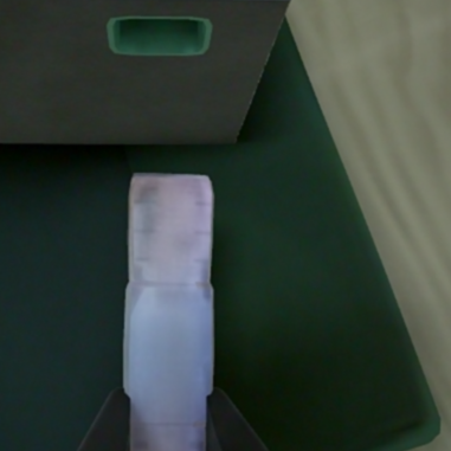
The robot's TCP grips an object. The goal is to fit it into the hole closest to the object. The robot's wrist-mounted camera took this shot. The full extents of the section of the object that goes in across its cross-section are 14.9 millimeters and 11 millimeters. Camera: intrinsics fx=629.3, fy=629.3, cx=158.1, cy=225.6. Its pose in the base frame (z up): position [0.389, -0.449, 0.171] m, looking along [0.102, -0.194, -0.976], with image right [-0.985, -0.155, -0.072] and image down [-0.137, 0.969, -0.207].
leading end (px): (170, 176)
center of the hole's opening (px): (159, 37)
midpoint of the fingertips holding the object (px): (166, 413)
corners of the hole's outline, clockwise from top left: (111, 18), (207, 19), (202, 53), (115, 53)
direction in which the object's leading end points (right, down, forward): [0.02, -0.99, 0.14]
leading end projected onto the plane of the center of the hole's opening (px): (170, 62)
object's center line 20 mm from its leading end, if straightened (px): (170, 286)
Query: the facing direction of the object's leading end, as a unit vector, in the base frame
[0.13, -0.99, 0.06]
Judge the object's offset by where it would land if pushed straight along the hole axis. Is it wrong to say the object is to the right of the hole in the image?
No
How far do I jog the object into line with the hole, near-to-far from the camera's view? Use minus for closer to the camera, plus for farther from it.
-9.5 mm
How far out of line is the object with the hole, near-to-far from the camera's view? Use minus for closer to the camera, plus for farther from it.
+9.5 mm
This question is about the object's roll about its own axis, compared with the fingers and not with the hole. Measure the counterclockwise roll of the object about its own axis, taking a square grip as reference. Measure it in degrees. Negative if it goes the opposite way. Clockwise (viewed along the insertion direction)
-4
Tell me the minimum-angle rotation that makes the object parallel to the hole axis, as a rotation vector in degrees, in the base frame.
[4, 1, 1]
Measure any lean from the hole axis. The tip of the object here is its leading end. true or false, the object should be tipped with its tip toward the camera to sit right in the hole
false
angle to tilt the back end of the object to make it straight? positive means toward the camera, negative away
+4°
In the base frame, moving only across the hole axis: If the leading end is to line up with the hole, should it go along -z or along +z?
+z
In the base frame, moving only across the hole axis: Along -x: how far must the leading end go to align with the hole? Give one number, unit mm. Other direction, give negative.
-1.3
